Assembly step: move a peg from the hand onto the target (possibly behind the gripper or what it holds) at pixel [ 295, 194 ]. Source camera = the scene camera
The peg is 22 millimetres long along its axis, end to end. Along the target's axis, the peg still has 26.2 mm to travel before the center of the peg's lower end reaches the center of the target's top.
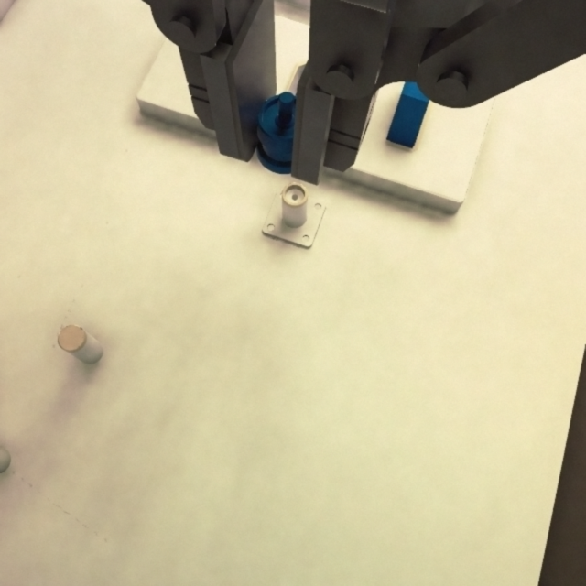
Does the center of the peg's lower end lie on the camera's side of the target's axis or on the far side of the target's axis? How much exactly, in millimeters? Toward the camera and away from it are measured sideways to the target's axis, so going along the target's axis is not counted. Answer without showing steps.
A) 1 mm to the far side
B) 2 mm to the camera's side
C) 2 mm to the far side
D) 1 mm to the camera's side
B

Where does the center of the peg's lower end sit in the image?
(283, 152)

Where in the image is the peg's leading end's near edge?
(282, 175)

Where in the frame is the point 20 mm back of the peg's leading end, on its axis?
(285, 102)

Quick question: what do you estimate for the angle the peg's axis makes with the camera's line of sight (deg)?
33°

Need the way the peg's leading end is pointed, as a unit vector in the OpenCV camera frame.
[-0.04, 0.34, 0.94]

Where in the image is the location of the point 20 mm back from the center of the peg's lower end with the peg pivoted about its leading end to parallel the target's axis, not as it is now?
(283, 103)

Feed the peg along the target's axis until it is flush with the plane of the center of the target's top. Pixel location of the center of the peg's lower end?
(282, 199)
